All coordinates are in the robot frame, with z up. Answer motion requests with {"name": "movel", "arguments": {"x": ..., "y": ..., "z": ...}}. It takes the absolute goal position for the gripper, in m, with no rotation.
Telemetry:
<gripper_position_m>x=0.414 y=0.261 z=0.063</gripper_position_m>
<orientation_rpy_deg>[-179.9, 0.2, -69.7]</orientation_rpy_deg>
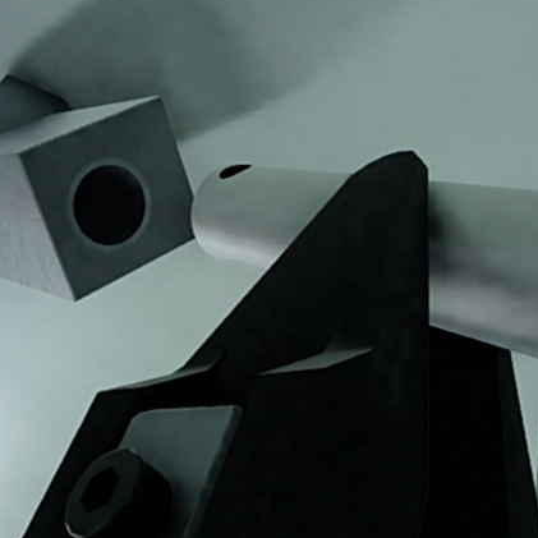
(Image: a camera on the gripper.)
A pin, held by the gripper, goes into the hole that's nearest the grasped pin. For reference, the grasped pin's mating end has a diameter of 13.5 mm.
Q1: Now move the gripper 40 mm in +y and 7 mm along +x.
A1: {"name": "movel", "arguments": {"x": 0.421, "y": 0.301, "z": 0.063}}
